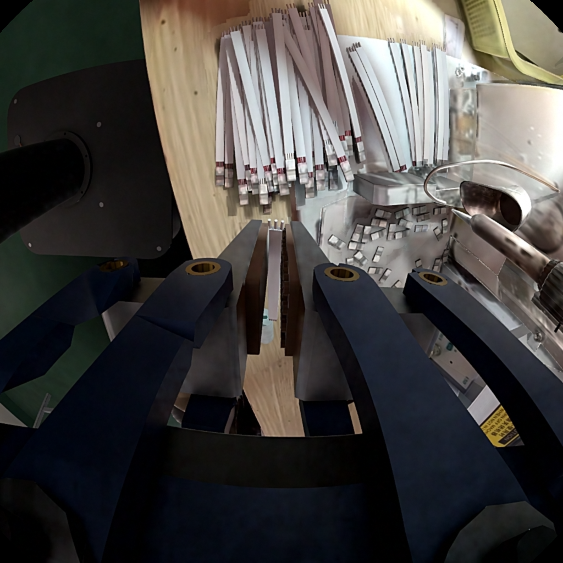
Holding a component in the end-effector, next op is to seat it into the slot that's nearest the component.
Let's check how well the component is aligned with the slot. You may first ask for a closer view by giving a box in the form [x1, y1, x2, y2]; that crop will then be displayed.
[210, 270, 310, 370]
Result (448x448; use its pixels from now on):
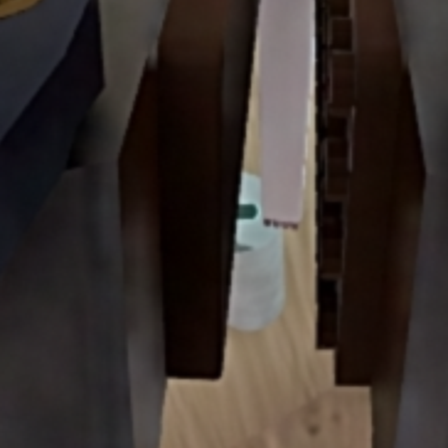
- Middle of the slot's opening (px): x=237, y=211
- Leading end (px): x=281, y=224
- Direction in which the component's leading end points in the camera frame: [-0.04, 0.45, 0.89]
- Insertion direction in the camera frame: [-0.02, 0.49, 0.87]
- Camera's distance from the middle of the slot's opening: 21.3 cm
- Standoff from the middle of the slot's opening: 18 mm
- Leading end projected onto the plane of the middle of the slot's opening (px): x=282, y=259
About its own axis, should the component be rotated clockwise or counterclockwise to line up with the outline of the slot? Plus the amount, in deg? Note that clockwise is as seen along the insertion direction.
Counterclockwise, 10°
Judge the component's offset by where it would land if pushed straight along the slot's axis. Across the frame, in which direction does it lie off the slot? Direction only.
right
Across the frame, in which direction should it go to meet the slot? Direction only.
left
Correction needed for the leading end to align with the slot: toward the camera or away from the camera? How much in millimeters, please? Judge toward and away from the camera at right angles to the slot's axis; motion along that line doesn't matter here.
Away, 10 mm
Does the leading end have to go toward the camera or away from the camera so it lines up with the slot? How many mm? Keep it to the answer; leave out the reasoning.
Away, 10 mm
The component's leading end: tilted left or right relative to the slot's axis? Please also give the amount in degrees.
Left, 1°
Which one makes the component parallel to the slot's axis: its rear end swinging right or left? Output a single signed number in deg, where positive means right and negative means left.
-1
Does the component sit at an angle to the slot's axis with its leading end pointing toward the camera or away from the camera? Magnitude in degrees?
Away, 2°
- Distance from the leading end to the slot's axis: 13 mm
